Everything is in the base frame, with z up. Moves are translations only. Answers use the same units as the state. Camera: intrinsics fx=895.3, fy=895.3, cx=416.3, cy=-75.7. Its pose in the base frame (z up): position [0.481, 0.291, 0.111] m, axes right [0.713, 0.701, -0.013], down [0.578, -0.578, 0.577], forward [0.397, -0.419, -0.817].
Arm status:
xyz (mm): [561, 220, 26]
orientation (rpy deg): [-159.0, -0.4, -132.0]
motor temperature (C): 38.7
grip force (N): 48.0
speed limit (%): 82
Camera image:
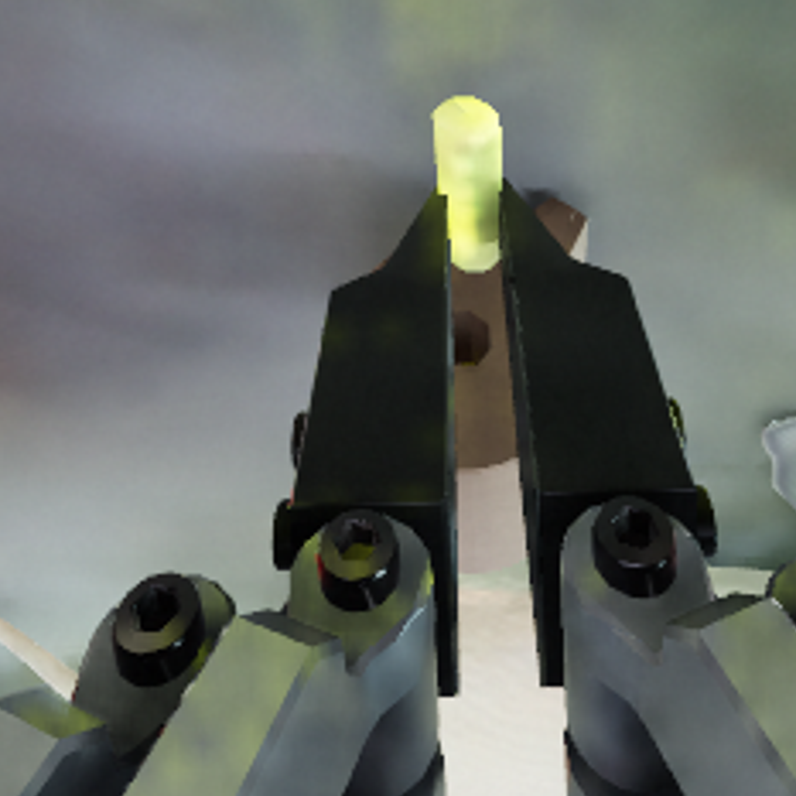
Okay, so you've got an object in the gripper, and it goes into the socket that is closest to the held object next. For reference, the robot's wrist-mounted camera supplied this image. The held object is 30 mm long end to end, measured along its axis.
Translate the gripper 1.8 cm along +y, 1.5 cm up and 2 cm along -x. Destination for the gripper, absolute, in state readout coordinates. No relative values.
[541, 238, 41]
